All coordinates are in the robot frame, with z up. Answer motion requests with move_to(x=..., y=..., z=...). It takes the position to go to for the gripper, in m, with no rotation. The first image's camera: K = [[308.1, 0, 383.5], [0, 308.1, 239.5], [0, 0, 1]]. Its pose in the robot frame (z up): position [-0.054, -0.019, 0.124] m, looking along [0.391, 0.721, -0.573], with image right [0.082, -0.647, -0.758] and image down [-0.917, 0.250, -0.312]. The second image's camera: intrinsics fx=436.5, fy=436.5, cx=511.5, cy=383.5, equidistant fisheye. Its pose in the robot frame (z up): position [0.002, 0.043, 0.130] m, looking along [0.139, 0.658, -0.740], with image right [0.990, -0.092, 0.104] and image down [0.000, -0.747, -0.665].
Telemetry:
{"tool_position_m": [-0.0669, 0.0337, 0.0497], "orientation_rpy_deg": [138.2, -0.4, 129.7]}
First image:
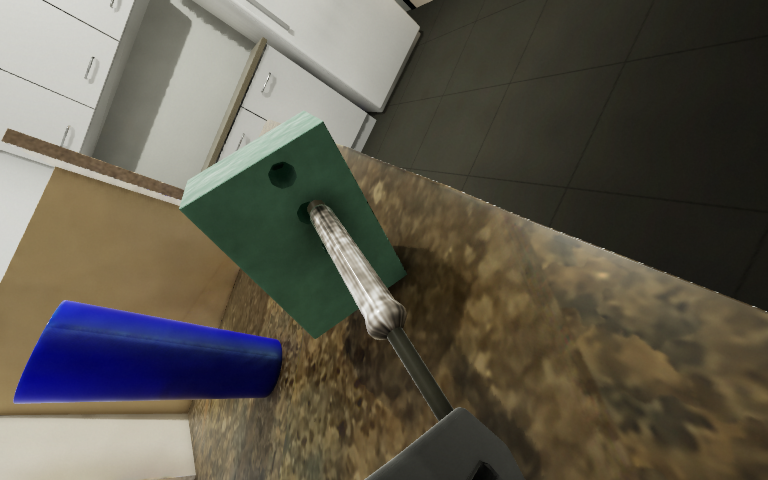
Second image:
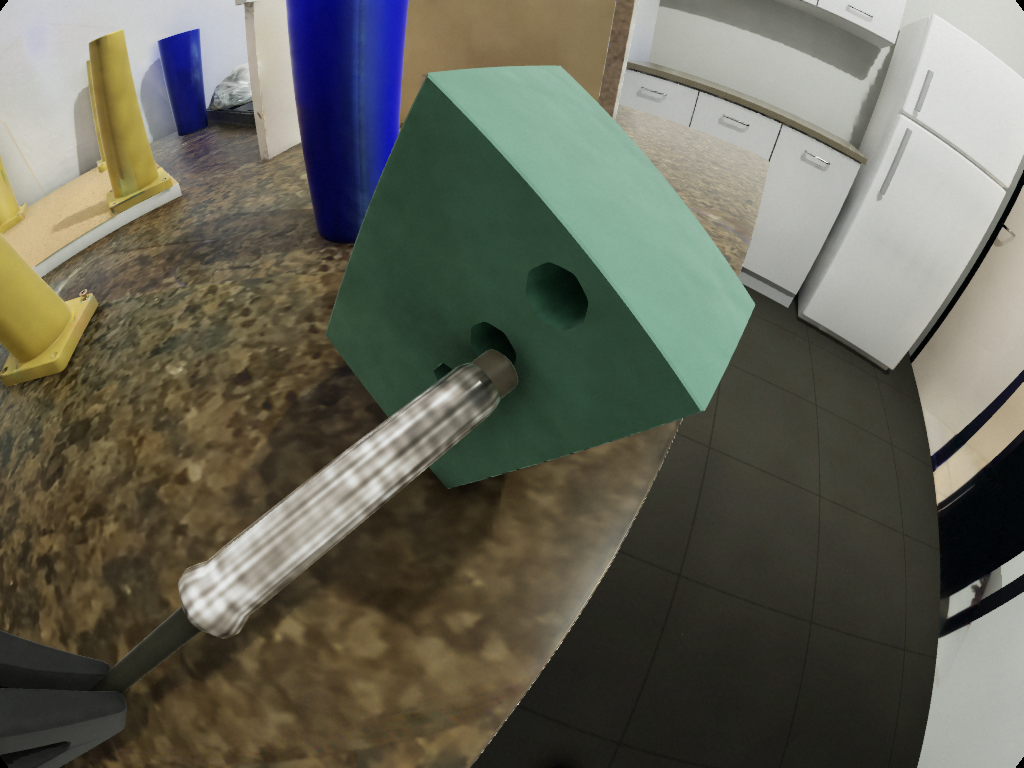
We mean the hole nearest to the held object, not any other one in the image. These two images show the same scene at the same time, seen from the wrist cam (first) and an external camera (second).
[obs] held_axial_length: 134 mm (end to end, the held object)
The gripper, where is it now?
[-0.0669, 0.0337, 0.0497]

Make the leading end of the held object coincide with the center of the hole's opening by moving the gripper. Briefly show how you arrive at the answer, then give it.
Now at [-0.0669, 0.0337, 0.0497]
Move by [-0.0024, 0.0038, 0.0005]
x: -0.0669 - 0.0024 = -0.0693
y: 0.0337 + 0.0038 = 0.0375
z: 0.0497 + 0.0005 = 0.0502
So: move_to(x=-0.0693, y=0.0375, z=0.0502)
